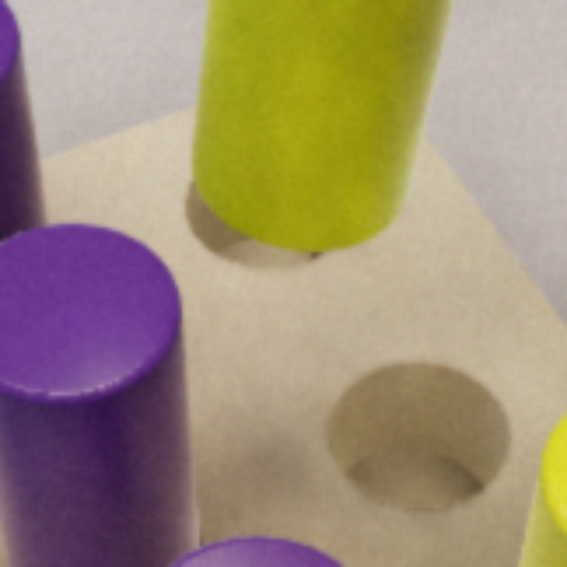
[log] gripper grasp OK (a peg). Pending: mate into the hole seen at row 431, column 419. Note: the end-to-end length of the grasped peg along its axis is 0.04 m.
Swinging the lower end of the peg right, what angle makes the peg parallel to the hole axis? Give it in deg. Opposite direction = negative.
+6
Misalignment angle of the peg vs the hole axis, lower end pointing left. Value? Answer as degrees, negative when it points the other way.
+6
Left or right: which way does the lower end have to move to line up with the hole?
right
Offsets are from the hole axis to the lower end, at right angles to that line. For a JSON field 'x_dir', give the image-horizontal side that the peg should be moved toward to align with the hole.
right
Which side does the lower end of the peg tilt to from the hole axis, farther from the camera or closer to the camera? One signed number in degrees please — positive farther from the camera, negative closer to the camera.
-4
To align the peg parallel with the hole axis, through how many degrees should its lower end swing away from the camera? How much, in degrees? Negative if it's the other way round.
+4
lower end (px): [300, 176]
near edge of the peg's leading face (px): [294, 255]
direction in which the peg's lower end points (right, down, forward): [-0.11, 0.55, 0.83]
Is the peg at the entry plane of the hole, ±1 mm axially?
no
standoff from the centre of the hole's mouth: 27 mm
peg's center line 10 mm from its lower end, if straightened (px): [301, 59]
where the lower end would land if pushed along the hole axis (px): [297, 426]
